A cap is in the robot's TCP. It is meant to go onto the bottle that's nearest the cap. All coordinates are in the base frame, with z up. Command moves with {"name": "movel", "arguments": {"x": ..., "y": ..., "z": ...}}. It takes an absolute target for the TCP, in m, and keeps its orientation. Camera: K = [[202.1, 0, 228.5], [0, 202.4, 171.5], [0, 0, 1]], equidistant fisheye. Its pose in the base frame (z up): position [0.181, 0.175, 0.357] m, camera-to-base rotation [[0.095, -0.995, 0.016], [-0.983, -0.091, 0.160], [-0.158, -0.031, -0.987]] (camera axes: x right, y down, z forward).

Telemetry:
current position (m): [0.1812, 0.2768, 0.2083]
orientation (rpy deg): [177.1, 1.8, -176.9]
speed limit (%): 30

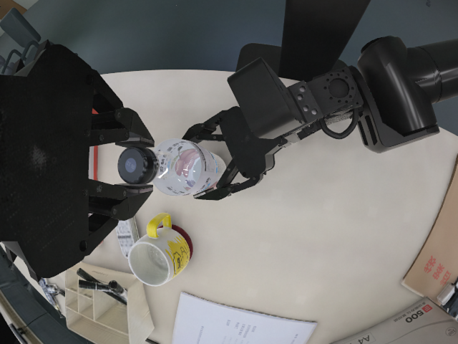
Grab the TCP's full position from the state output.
[0.1812, 0.2768, 0.2083]
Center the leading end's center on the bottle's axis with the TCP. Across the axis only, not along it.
{"name": "movel", "arguments": {"x": 0.1840, "y": 0.2724, "z": 0.2083}}
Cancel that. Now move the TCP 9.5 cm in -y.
{"name": "movel", "arguments": {"x": 0.1812, "y": 0.1818, "z": 0.2083}}
